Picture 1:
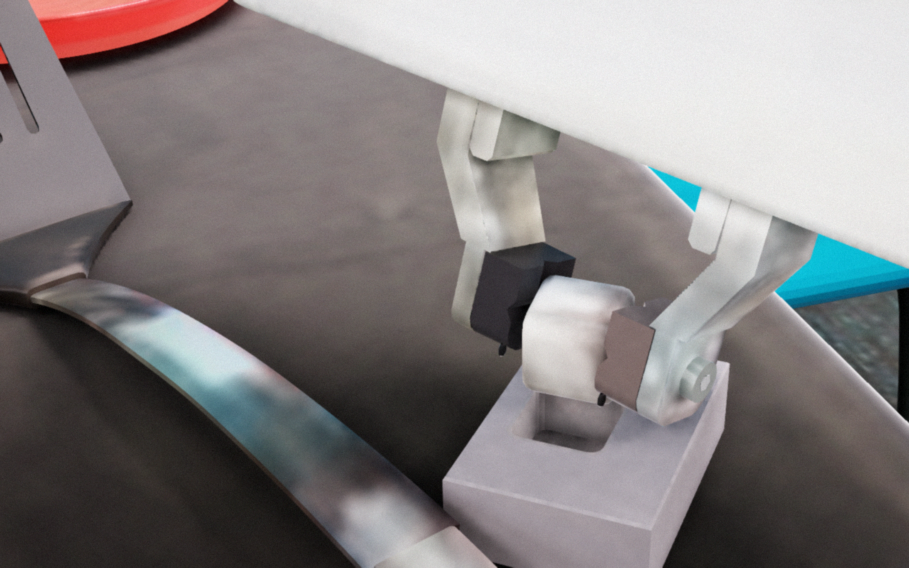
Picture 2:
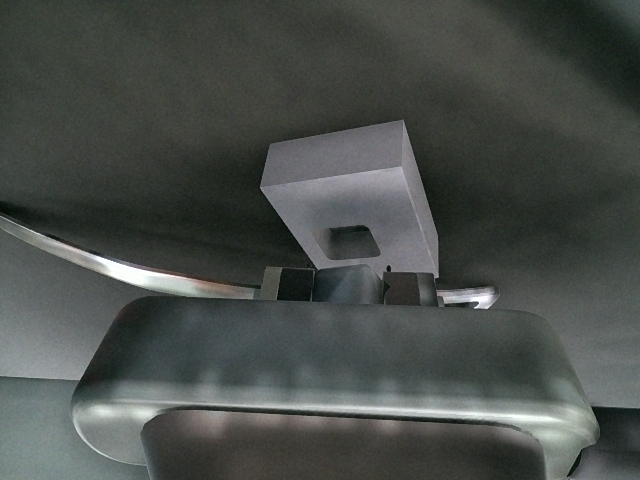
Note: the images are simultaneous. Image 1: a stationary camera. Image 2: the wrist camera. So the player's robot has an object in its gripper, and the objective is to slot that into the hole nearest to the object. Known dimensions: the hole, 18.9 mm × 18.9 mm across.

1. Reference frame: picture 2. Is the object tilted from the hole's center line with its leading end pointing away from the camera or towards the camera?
towards

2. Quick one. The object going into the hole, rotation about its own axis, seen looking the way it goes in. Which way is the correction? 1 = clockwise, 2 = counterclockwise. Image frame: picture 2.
1

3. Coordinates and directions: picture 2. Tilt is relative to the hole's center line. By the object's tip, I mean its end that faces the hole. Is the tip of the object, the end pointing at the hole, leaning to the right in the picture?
No

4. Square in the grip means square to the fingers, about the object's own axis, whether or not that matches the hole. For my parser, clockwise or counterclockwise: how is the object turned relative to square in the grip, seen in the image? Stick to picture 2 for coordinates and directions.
counterclockwise

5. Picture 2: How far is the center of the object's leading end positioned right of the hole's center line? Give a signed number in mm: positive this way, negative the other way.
2.1
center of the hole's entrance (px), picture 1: (568, 418)
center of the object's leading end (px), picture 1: (577, 376)
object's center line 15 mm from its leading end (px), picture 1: (579, 314)
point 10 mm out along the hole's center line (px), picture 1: (569, 376)
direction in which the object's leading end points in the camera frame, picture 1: [0.03, 0.82, 0.57]
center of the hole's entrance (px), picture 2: (346, 243)
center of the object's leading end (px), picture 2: (350, 274)
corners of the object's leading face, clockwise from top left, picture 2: (313, 266), (368, 259), (386, 281), (334, 287)
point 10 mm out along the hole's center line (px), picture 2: (343, 271)
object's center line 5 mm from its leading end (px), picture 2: (349, 289)
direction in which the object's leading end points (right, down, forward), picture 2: [0.06, -0.88, 0.47]
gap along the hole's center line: 10.8 mm
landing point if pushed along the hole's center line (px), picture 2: (353, 244)
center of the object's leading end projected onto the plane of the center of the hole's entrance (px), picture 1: (576, 422)

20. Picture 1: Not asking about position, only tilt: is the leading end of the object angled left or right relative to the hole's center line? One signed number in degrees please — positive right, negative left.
0
